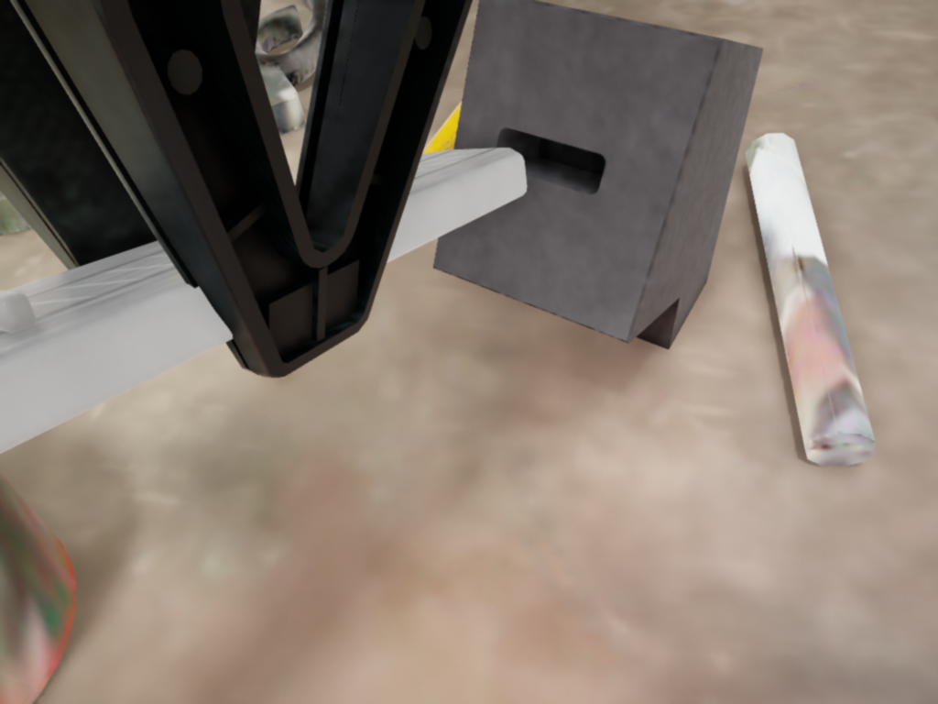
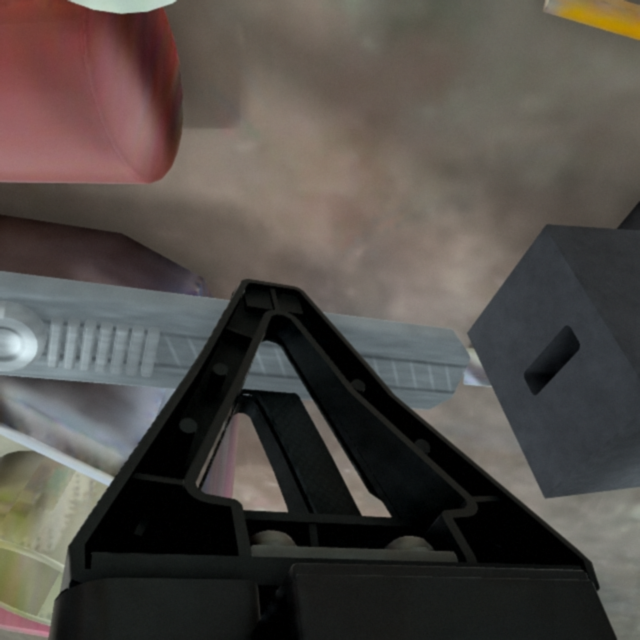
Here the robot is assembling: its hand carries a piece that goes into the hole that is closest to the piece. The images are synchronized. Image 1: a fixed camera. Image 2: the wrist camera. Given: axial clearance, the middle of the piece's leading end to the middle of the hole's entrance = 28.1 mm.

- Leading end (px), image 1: x=482, y=168
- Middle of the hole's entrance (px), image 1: x=547, y=160
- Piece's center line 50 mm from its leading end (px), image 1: x=228, y=269
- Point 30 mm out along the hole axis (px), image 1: x=468, y=177
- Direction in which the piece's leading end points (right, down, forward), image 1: [0.54, -0.40, 0.74]
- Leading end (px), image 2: x=458, y=372
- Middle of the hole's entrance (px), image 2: x=550, y=361
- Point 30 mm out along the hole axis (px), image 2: x=451, y=364
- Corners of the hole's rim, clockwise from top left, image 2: x=567, y=322, x=581, y=346, x=534, y=397, x=522, y=374
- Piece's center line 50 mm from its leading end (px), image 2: x=257, y=350
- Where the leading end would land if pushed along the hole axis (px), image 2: x=550, y=369
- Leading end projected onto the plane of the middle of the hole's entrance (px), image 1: x=555, y=154
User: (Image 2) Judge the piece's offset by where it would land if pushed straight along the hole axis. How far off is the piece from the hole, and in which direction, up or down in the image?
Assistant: 2 mm down
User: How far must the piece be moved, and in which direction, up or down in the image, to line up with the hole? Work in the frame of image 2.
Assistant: 2 mm up
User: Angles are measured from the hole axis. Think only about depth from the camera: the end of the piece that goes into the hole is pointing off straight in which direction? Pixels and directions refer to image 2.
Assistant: Toward the camera
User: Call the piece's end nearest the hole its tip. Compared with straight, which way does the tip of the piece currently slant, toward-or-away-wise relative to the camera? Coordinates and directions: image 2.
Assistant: Toward the camera
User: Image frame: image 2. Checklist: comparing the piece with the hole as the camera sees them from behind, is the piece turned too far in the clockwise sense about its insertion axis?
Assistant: No
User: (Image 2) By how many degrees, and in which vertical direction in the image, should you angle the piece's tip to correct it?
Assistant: 7° up
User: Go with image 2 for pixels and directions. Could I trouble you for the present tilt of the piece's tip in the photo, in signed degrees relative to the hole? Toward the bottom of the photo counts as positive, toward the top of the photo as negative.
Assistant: +7°
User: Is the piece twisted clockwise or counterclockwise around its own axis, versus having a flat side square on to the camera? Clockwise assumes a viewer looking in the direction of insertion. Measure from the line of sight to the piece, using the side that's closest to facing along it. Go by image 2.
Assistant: Clockwise
